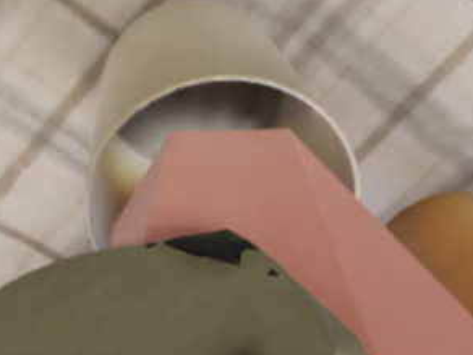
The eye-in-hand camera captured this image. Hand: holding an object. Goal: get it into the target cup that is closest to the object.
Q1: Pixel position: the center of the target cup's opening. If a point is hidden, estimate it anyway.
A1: (223, 207)

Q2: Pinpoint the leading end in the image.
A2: (227, 221)

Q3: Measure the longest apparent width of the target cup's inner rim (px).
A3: 268 px

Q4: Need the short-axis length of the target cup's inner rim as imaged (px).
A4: 232 px

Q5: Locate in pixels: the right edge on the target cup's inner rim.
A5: (354, 173)

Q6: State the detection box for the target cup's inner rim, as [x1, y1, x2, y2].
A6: [87, 81, 354, 315]

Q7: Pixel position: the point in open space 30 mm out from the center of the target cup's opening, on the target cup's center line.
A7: (240, 272)

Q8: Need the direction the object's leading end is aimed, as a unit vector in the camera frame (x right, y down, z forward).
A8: [-0.12, -0.43, 0.90]

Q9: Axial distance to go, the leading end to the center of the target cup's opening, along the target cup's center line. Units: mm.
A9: 14 mm

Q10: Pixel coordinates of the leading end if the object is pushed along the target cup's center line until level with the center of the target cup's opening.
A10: (220, 195)

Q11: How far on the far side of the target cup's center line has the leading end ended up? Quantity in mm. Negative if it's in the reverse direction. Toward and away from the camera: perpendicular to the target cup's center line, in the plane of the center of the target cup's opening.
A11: -4

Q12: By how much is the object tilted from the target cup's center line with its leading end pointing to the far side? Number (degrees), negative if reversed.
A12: 1
